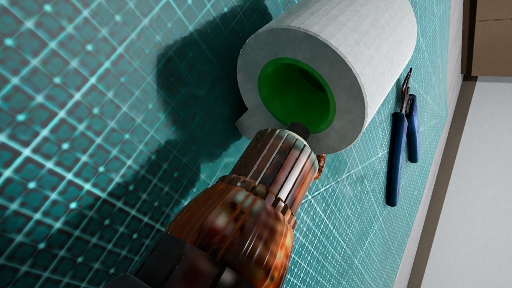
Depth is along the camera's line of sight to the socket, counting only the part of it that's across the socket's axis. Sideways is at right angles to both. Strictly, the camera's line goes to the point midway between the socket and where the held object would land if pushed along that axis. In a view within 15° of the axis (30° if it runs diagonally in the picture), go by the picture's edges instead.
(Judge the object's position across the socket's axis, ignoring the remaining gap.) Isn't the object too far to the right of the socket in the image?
Yes
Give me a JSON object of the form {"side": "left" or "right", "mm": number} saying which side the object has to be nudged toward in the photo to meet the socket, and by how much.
{"side": "left", "mm": 7}
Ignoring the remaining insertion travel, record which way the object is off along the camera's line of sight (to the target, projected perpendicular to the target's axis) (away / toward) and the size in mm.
Away, 6 mm
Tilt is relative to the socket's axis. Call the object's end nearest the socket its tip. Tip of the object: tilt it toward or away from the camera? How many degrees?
Away, 5°
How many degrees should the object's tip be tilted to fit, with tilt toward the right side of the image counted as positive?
8°
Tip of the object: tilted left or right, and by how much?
Left by 8°
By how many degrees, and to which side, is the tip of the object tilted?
8° to the left
